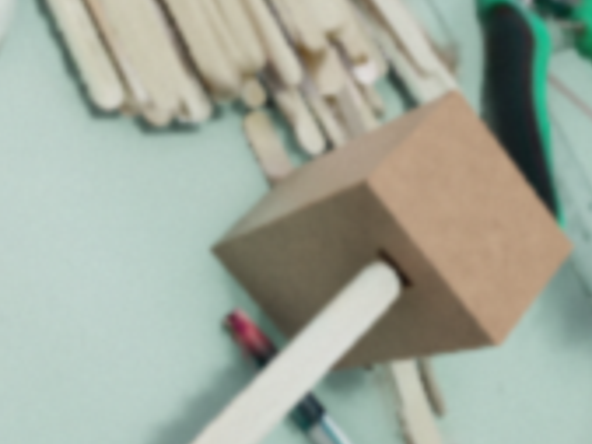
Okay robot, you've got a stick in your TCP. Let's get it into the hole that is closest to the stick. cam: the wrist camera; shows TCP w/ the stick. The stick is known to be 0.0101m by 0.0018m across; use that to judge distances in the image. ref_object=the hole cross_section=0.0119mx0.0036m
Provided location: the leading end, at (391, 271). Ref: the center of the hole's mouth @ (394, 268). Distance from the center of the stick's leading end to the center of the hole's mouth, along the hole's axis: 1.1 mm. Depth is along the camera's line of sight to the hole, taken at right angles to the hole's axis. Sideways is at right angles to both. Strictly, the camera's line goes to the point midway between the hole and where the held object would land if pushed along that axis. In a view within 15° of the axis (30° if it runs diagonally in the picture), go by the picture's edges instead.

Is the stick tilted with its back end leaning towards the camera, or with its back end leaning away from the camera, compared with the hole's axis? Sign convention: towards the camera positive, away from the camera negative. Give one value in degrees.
6

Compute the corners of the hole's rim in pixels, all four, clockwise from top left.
(375, 251), (383, 248), (414, 285), (405, 287)

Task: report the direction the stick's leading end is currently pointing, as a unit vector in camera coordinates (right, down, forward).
[0.52, -0.60, 0.61]

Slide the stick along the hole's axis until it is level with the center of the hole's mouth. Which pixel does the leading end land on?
(394, 268)

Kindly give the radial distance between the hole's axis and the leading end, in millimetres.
0.3
